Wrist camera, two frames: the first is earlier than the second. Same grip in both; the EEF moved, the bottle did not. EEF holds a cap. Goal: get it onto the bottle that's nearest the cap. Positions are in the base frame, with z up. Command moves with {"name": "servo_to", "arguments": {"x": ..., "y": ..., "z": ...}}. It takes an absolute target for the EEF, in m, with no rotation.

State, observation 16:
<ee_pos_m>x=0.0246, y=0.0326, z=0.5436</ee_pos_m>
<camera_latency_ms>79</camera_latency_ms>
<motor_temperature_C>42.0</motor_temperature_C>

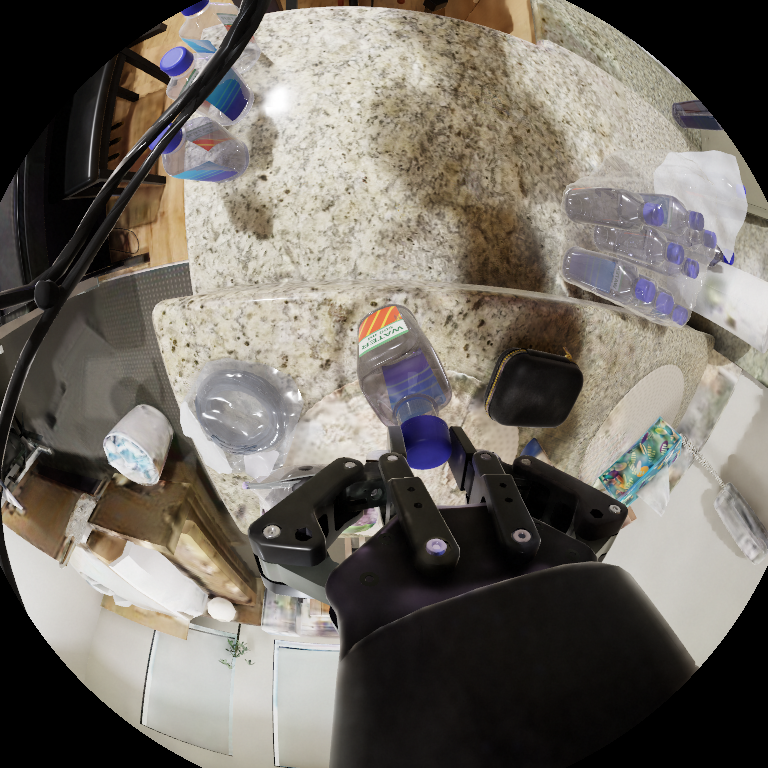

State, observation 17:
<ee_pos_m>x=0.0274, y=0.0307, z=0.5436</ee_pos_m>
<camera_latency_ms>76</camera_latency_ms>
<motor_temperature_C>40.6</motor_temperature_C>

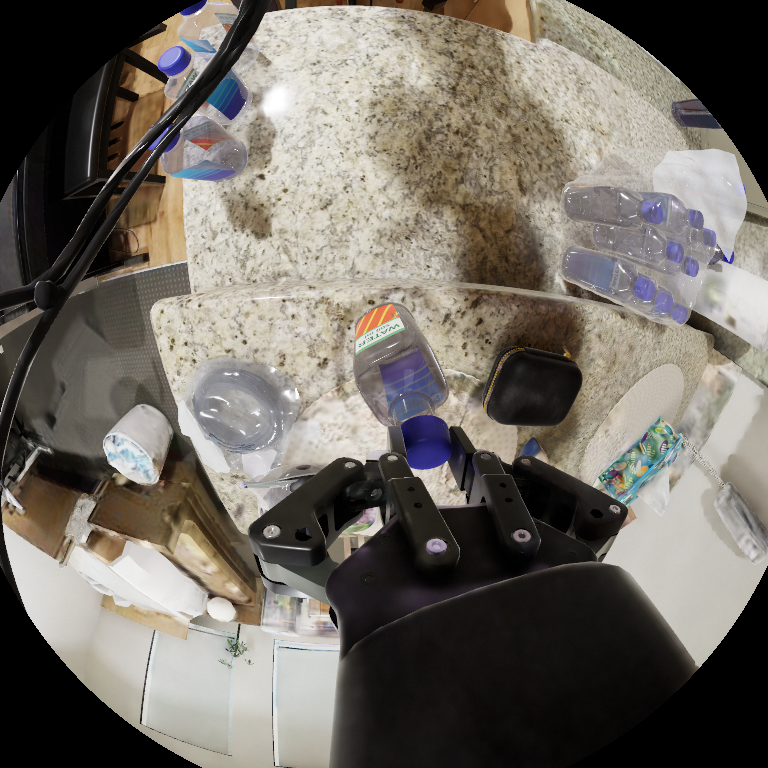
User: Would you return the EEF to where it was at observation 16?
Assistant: {"name": "servo_to", "arguments": {"x": 0.0246, "y": 0.0326, "z": 0.5436}}
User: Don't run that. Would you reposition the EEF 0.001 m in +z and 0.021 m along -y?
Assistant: {"name": "servo_to", "arguments": {"x": 0.0274, "y": 0.0097, "z": 0.5446}}
